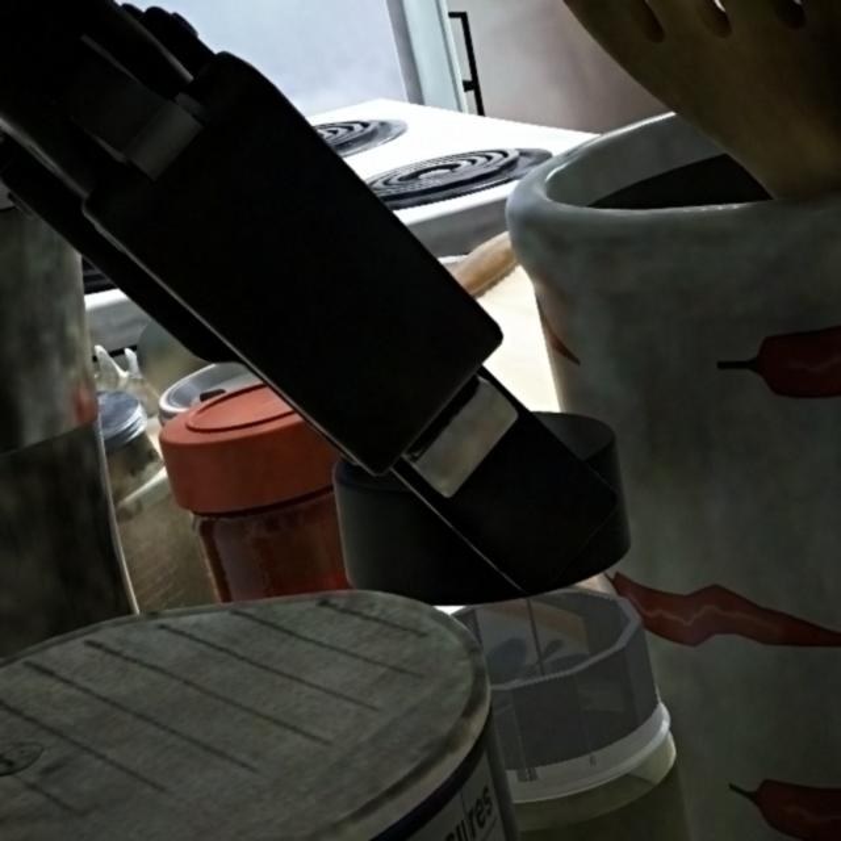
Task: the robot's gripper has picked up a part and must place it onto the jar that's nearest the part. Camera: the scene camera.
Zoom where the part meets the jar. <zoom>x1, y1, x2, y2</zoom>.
<zoom>250, 331, 760, 841</zoom>
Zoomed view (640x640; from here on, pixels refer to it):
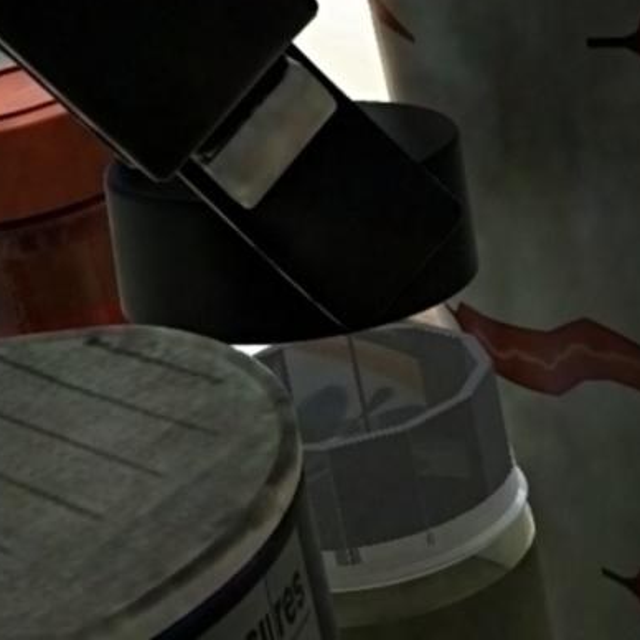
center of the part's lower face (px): (299, 283)
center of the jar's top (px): (337, 381)
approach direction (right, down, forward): [0.21, 0.94, 0.27]
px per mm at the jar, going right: 7.1
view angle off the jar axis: 67 degrees
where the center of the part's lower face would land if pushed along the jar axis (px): (322, 388)
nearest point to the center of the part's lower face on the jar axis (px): (314, 277)
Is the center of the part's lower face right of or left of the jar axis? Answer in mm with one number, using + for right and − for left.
-2.3
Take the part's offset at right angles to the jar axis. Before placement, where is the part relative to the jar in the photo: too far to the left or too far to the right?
It's too far to the left.
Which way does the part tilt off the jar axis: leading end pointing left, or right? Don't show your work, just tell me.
left
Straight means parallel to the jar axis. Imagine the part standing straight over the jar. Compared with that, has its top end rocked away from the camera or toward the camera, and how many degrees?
Away from the camera, 2 degrees.
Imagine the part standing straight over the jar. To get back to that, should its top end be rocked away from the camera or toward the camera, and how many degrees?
Toward the camera, 2 degrees.
